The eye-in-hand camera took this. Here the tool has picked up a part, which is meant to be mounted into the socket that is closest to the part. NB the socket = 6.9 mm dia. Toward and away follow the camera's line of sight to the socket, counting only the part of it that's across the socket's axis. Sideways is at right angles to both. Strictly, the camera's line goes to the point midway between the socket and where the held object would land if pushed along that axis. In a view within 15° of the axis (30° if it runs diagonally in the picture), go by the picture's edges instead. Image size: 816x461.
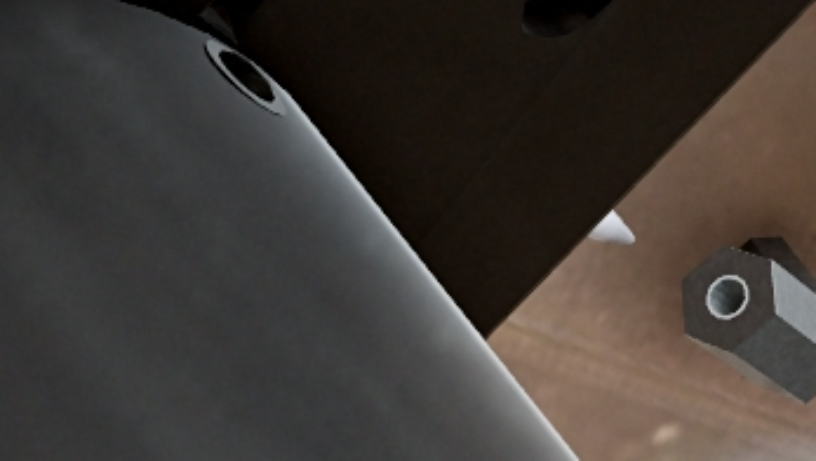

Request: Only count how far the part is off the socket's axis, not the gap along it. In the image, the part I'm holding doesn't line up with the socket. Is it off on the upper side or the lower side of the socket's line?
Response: lower
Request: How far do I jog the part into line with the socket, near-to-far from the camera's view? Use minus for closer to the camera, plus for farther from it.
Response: -1.7 mm
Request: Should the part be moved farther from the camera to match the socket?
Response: No
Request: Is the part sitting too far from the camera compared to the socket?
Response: Yes
